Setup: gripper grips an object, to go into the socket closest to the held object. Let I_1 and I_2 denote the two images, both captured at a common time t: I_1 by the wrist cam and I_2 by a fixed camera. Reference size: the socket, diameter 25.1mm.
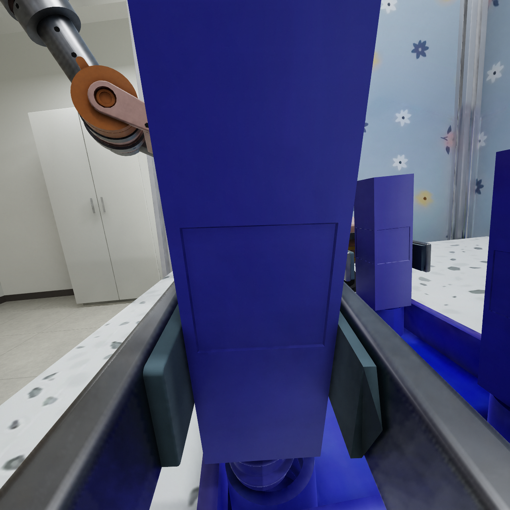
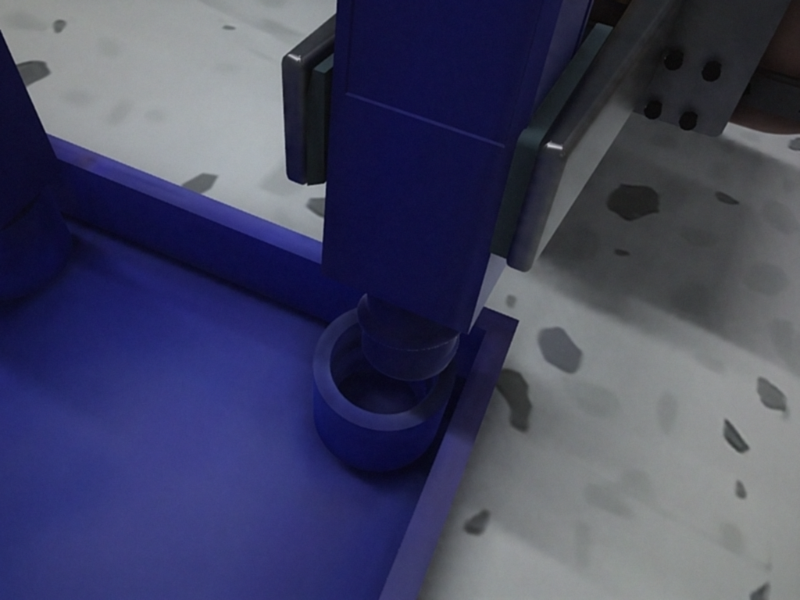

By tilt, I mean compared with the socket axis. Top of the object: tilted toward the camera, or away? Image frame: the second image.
Away
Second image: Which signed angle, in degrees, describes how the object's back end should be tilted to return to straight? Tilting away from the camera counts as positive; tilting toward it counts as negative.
-13°
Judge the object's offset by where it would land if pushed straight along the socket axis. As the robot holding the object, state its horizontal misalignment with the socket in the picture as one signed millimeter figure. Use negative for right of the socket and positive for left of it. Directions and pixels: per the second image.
-4.1 mm
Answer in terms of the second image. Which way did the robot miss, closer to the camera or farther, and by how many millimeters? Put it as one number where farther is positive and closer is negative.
+2.8 mm
